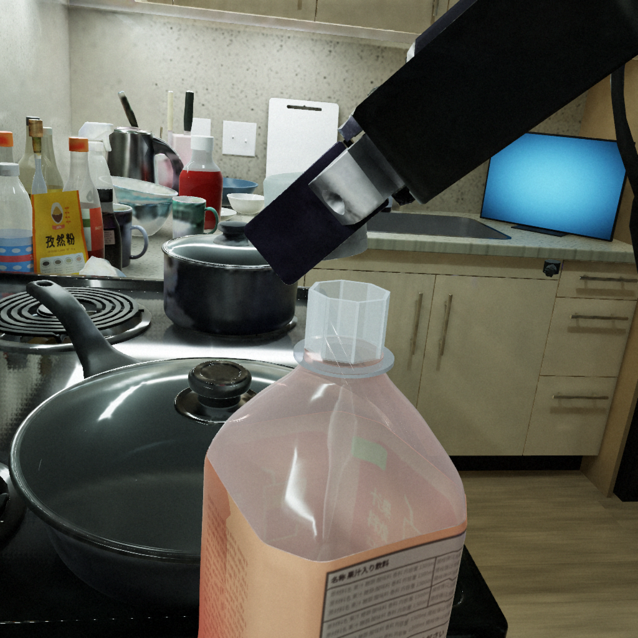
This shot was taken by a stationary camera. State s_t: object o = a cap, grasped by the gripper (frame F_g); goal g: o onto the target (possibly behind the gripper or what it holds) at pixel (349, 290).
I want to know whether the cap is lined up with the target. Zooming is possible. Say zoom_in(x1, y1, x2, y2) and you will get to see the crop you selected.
zoom_in(160, 160, 440, 440)
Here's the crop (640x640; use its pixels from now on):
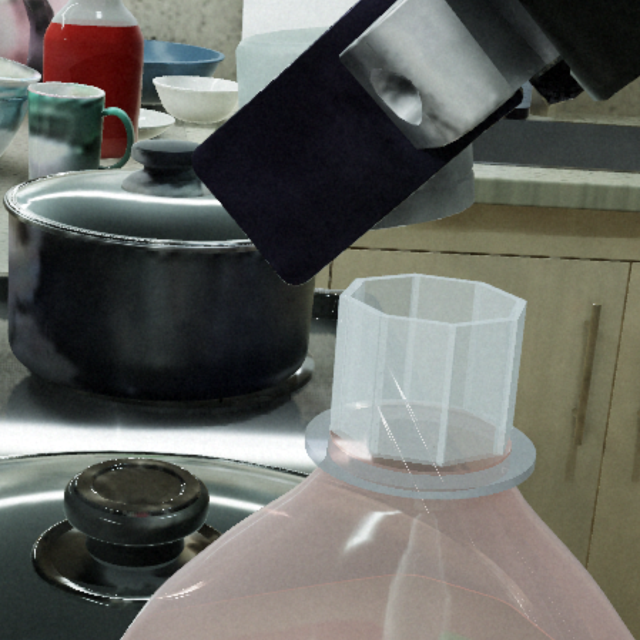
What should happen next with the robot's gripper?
Swing the cap's rear end 7° right, pivoting on its bottom. Shift the cap 11.3 mm right and 1.1 mm farther from the camera. Then slide it straight on.
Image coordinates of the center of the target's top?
(433, 297)
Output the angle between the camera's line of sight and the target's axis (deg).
74
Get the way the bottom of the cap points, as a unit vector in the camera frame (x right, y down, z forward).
[0.04, 0.95, 0.31]
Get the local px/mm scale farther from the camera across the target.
1.9
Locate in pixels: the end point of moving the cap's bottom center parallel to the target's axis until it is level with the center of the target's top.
(352, 291)
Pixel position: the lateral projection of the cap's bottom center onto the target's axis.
(442, 214)
